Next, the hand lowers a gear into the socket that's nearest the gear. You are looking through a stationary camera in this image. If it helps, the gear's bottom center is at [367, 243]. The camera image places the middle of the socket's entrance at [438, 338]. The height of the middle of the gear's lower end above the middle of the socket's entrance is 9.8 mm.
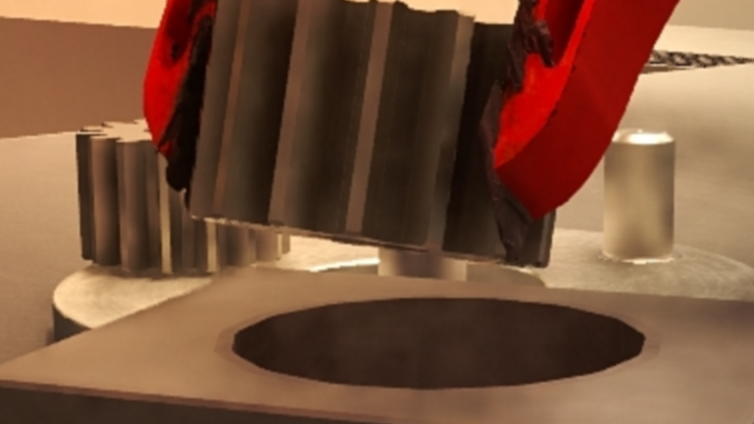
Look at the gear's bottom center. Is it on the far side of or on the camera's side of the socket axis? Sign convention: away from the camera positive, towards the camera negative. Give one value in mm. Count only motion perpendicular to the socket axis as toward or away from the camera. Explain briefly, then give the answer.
Bottom at [367, 243], socket at [438, 338]
Gap along the axis ≈ 9.8 mm
Pushed straight in, it lands at [368, 325]
Its miss has a component of 13.9 px away from the camera
Scale that way ≈ 1.87 px/mm
Offset = 13.9 / 1.87 = 7.4 mm
Final answer: 7.4
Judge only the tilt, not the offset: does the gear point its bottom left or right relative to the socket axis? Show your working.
Bottom at [367, 243]
20 mm back along its center line: [391, 72]
If it were straight, that would be at [365, 69]
The difference has a component of 26.3 px right
At about 8.7 px/mm, that's 26.3 / 8.7 = 3.0 mm
Its top leans asin(3.0 / 20) = 9° that way, so its bottom points left
Final answer: left
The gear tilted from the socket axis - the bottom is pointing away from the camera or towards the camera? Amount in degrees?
towards, 12 deg
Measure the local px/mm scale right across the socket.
8.8
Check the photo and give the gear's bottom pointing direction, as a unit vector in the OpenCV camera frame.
[-0.14, 0.99, 0.04]
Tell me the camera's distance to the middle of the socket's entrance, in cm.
23.9 cm
